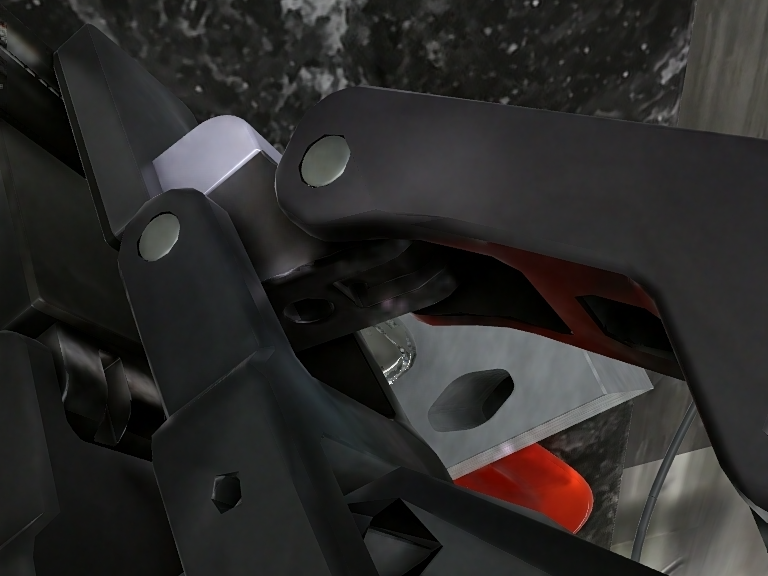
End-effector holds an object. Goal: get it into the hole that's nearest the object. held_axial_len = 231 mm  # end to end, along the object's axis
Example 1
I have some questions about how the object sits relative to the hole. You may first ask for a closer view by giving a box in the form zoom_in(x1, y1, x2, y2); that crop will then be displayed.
zoom_in(280, 280, 570, 570)
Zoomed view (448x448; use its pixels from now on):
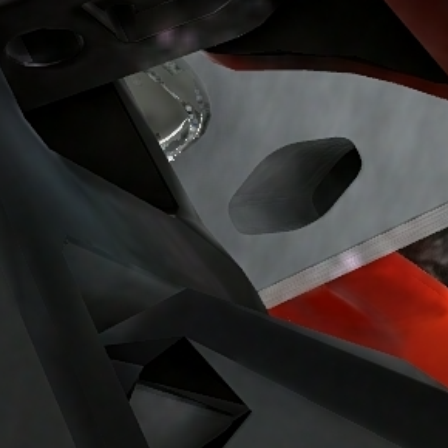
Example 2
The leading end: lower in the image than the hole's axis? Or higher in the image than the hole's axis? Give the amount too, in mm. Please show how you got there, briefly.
Leading end at (173, 148), hole at (293, 186)
Gap along the axis ≈ 18.0 mm
Pushed straight in, it lands at (229, 147)
Its miss has a component of 43.3 px toward the top of the picture
Scale that way ≈ 6.69 px/mm
Offset = 43.3 / 6.69 = 6.5 mm
Final answer: 6.5 mm higher
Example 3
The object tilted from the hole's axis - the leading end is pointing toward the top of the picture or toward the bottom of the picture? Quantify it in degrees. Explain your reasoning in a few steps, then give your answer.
Leading end at (173, 148)
10 mm back along its center line: (135, 119)
If it were straight, that would be at (137, 149)
The difference has a component of 30.7 px toward the top of the picture
At about 7.48 px/mm, that's 30.7 / 7.48 = 4.1 mm
Its rear end leans asin(4.1 / 10) = 24° that way, so its leading end points toward the bottom of the picture
Final answer: 24° down
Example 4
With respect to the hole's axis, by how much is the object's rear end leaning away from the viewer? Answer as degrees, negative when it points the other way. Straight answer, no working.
3
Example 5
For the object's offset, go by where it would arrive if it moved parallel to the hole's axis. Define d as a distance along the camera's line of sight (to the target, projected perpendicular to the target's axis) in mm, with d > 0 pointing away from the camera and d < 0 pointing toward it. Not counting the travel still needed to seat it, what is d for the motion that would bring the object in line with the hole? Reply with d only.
-10.0
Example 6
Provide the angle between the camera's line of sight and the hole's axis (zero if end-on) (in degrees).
24
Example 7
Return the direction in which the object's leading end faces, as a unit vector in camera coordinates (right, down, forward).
[0.51, 0.47, 0.72]
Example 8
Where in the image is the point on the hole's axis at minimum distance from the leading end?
(240, 192)
